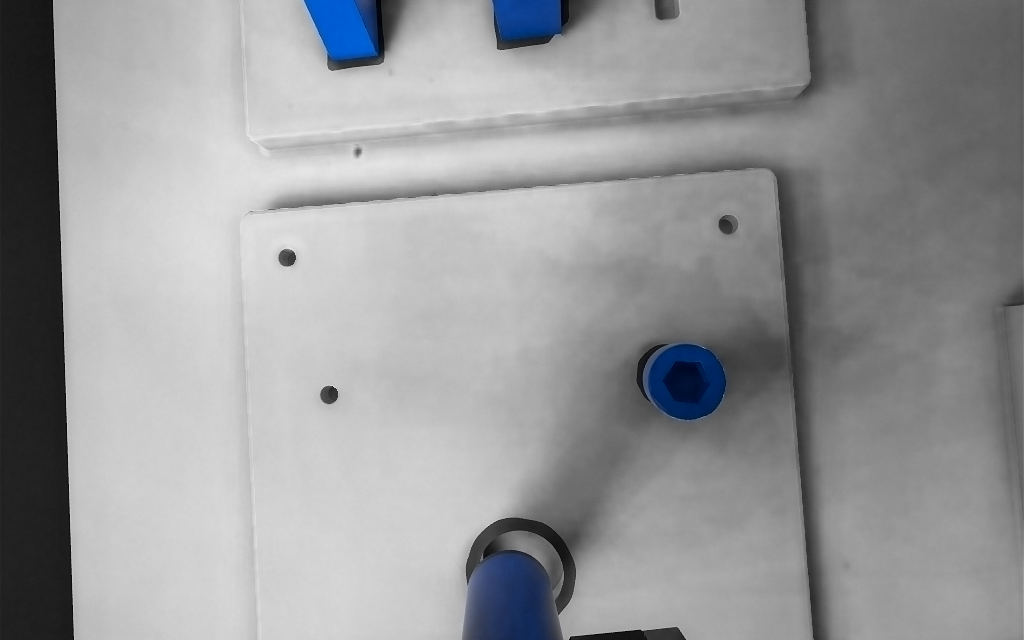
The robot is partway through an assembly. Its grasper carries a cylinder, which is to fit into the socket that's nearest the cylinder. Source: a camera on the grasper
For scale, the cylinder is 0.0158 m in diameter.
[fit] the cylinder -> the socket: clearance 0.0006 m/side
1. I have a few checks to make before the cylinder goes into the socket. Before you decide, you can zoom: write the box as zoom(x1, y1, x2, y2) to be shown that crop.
zoom(400, 430, 610, 640)
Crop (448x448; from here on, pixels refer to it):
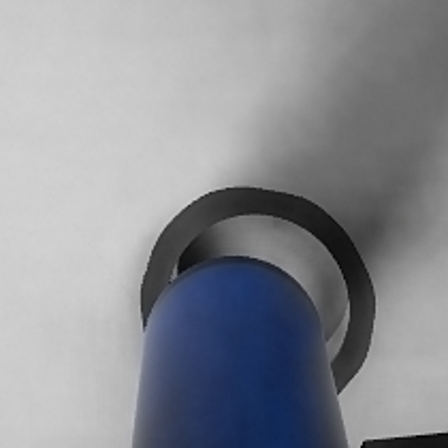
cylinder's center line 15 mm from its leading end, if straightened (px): x=214, y=425
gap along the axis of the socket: 7.4 mm
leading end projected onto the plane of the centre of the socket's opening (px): x=241, y=311
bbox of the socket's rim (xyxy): [166, 214, 349, 400]
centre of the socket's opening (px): x=257, y=307
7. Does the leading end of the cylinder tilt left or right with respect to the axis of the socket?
left
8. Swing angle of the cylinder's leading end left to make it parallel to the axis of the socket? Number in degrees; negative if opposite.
-7
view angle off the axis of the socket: 21 degrees
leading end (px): x=233, y=344
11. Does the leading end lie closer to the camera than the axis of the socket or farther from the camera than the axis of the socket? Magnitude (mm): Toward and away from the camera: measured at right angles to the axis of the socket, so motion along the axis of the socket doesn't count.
farther, 0.8 mm
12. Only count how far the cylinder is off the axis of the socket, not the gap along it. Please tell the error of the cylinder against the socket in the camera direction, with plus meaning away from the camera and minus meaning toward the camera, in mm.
+0.8 mm
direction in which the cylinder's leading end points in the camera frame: [-0.03, 0.03, 1.00]
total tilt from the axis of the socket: 7 degrees
